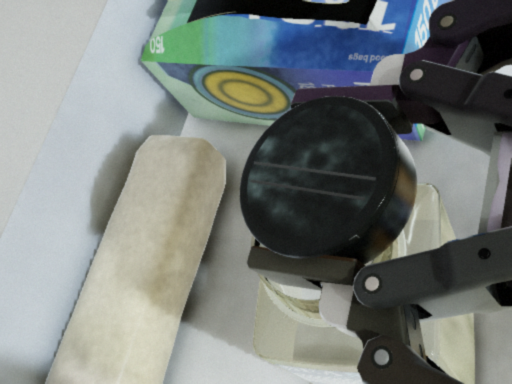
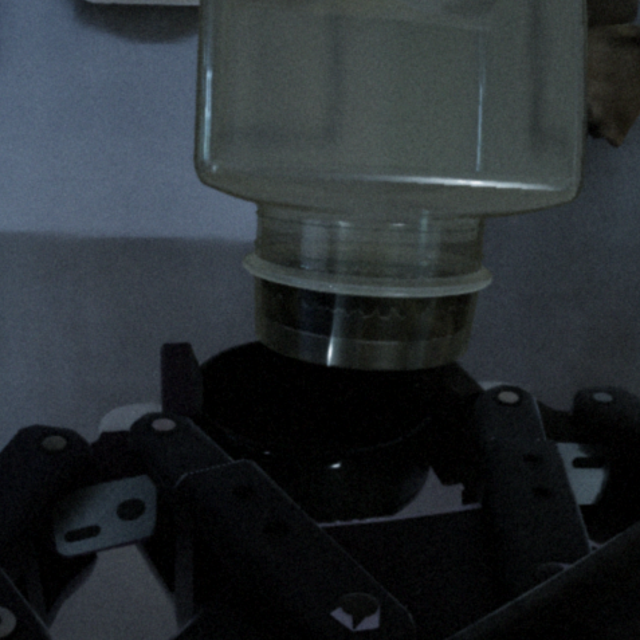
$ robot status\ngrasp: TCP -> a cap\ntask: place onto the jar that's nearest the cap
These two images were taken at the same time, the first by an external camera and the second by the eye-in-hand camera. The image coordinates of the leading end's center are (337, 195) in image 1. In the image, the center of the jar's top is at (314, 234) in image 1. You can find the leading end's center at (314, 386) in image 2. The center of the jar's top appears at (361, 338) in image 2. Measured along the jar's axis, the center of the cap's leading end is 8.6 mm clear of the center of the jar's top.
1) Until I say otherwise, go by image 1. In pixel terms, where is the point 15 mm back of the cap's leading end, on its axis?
(317, 176)
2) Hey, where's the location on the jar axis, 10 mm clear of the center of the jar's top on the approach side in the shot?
(305, 223)
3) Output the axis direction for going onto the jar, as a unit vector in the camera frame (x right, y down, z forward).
[0.40, 0.43, 0.81]
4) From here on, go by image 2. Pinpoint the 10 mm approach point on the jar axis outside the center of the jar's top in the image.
(357, 379)
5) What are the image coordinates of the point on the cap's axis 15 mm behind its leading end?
(309, 444)
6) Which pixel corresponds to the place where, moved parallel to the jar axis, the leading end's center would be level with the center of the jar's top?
(318, 348)
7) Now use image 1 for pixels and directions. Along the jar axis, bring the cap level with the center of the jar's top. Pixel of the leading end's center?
(344, 205)
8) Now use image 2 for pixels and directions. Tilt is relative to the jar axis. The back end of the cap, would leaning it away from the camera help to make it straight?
No
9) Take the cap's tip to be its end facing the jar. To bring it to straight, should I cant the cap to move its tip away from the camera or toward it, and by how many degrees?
Tip away from the camera, 8.6°
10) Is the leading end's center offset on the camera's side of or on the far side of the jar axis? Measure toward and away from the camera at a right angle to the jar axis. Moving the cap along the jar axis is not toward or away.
Camera's side
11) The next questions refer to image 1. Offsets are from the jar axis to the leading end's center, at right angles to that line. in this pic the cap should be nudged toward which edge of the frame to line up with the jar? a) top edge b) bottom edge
b
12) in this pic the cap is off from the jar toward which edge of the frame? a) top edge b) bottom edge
a
